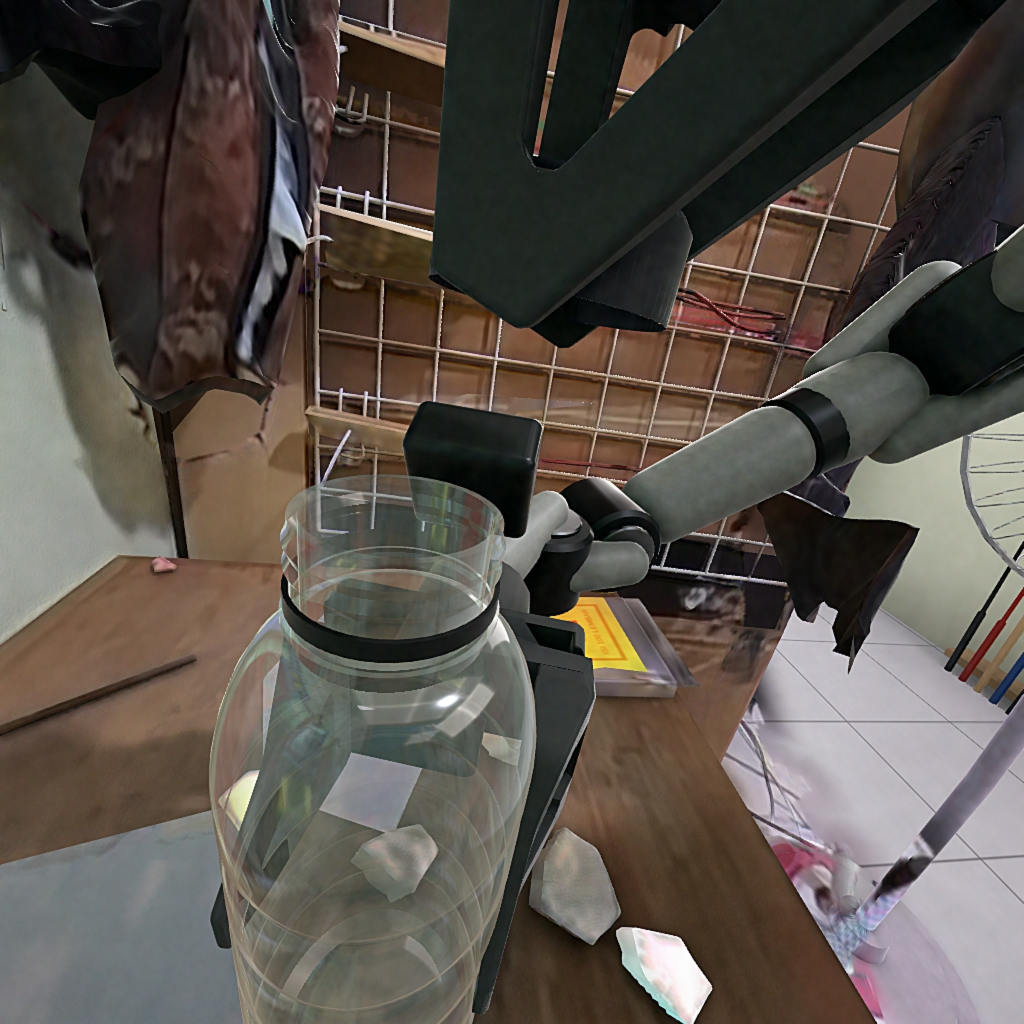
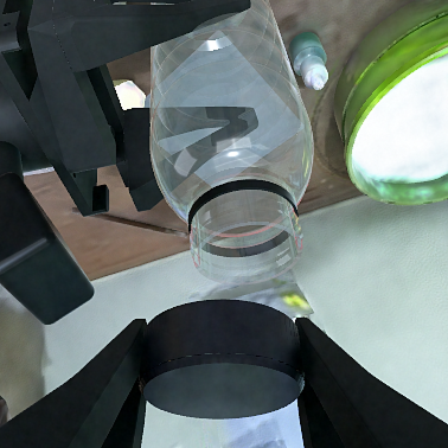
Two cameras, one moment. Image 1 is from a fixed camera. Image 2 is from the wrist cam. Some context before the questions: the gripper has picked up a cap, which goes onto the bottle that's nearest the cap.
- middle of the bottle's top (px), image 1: (401,510)
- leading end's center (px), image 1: (547,306)
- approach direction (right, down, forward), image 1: [-0.15, 0.91, 0.38]
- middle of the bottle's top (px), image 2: (248,256)
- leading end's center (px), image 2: (220,339)
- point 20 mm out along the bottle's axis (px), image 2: (256,310)
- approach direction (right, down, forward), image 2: [-0.08, -0.79, 0.60]
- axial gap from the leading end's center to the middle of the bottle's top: 36.2 mm
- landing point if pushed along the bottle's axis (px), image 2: (210,226)
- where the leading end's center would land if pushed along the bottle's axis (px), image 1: (513,509)

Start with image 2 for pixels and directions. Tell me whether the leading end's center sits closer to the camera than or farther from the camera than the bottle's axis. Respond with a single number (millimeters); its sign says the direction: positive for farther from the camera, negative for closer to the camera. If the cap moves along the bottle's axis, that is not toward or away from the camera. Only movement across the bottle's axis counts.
-18.4

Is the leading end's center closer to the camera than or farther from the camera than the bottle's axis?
closer

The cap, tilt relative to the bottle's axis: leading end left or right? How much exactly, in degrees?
right, 3.8 degrees

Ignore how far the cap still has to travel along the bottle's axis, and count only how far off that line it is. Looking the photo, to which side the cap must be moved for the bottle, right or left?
Right

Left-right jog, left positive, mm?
-10.8 mm

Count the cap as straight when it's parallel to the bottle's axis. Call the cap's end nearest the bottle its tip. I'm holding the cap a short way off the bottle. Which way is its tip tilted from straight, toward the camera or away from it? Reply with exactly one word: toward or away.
away

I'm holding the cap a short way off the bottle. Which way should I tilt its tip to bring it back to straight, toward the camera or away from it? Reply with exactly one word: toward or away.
toward
